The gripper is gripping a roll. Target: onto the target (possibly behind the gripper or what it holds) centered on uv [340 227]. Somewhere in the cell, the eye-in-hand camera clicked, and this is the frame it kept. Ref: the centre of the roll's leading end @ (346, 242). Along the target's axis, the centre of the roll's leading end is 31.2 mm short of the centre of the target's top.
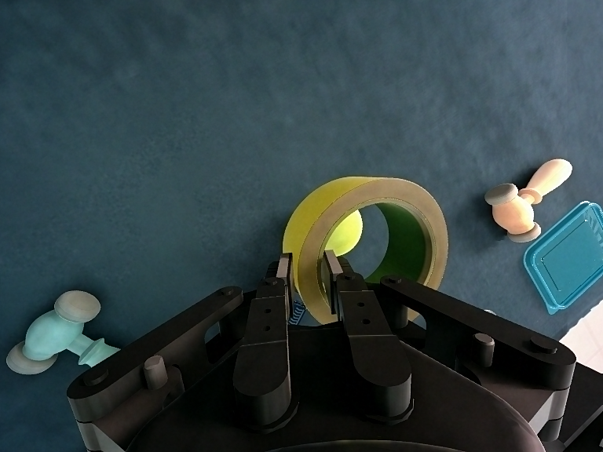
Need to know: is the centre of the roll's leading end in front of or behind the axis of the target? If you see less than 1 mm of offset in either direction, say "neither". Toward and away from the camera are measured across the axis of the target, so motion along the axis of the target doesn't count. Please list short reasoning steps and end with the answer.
Leading end at (346, 242), target at (340, 227)
Gap along the axis ≈ 31.2 mm
Pushed straight on, it lands at (334, 237)
Its miss has a component of 2.9 px toward the viewer
Scale that way ≈ 1.03 px/mm
Offset = 2.9 / 1.03 = 2.8 mm
So: In front
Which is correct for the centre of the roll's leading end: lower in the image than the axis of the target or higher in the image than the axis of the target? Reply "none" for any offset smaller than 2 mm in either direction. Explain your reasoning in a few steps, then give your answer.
Leading end at (346, 242), target at (340, 227)
Gap along the axis ≈ 31.2 mm
Pushed straight on, it lands at (334, 237)
Its miss has a component of 11.0 px toward the bottom of the picture
Scale that way ≈ 1.08 px/mm
Offset = 11.0 / 1.08 = 10.2 mm
So: Lower
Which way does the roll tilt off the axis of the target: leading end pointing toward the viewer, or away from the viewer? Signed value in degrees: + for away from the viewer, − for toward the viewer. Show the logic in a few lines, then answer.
If it were straight, the roll would be seen about 22° from end-on
It's seen about 29° from end-on
Its tail end leans 29 - 22 = 7° away from the viewer, so its leading end points toward the viewer
So: -7
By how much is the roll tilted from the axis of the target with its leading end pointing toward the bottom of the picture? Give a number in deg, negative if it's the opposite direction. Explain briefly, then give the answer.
Leading end at (346, 242)
30 mm back along its center line: (364, 253)
If it were straight, that would be at (362, 247)
The difference has a component of 5.2 px toward the bottom of the picture
At about 1.45 px/mm, that's 5.2 / 1.45 = 3.6 mm
Its tail end leans asin(3.6 / 30) = 7° that way, so its leading end points toward the top of the picture
So: -7
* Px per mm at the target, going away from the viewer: 1.0
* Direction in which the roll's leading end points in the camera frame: [-0.24, -0.20, 0.95]
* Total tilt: 9°
